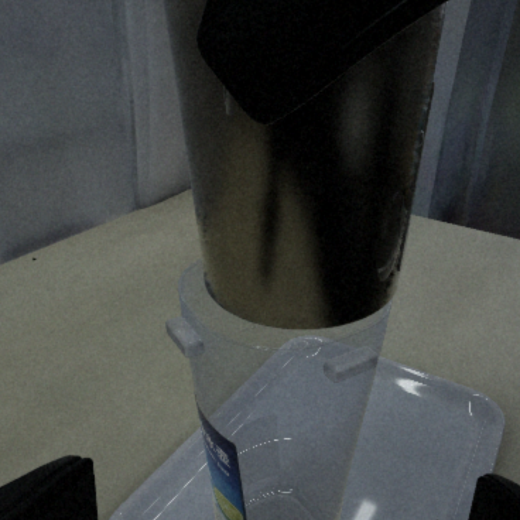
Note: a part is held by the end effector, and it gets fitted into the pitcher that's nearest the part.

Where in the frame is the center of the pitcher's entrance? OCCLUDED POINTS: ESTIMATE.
(284, 285)
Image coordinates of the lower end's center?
(301, 273)
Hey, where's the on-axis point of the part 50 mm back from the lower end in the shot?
(303, 122)
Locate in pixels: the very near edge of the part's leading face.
(300, 331)
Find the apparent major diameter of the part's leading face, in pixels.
194 px
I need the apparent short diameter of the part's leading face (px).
99 px
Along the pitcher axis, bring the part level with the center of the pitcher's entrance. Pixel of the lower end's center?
(300, 289)
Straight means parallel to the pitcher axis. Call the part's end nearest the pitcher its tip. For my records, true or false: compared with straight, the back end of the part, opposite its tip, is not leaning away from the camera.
True
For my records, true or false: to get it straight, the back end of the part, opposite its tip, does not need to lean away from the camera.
False
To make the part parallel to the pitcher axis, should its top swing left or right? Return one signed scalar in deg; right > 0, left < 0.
3
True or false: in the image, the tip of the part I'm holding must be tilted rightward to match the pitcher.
False
